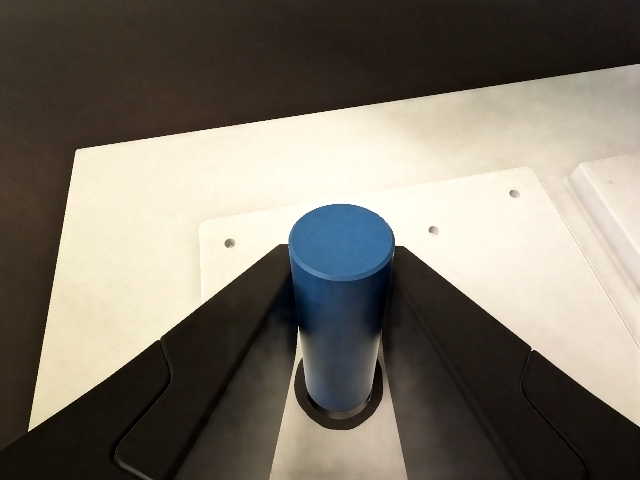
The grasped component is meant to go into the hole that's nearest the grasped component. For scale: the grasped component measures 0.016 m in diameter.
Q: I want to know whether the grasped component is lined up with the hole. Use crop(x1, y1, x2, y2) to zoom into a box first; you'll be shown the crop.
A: crop(220, 220, 480, 480)
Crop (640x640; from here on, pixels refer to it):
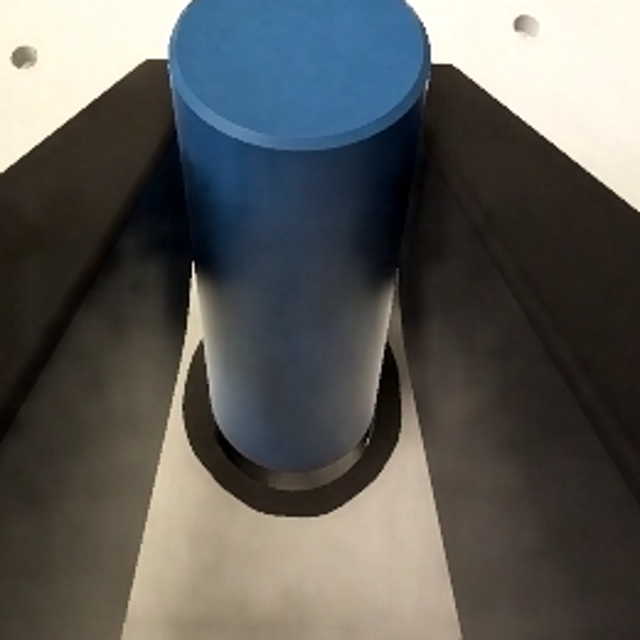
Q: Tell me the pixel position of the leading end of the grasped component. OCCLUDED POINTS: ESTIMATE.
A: (292, 390)
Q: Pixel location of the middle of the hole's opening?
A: (292, 397)
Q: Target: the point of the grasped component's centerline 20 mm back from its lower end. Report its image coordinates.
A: (294, 285)
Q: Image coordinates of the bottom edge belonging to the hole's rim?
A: (294, 491)
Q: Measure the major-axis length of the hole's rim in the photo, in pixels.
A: 180
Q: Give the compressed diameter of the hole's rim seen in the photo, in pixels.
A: 169
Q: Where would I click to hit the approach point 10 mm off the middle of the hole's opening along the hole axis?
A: (293, 377)
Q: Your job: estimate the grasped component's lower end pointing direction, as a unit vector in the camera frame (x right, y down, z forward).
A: [0.03, 0.69, 0.72]
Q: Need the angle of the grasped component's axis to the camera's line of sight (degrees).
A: 24.1
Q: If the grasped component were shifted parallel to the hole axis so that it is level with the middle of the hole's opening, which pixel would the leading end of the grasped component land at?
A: (292, 395)
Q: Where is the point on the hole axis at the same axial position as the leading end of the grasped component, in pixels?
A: (292, 391)
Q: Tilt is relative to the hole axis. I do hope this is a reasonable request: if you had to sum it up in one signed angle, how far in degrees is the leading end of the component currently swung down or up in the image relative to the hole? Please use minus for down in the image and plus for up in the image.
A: -14.0°
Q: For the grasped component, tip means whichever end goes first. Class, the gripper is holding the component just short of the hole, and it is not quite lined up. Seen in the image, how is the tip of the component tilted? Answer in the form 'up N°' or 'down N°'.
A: down 14.0°
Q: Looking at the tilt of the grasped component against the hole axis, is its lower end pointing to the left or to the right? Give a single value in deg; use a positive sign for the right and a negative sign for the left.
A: 0.1
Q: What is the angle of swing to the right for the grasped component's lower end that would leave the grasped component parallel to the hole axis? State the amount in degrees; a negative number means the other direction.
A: -0.1
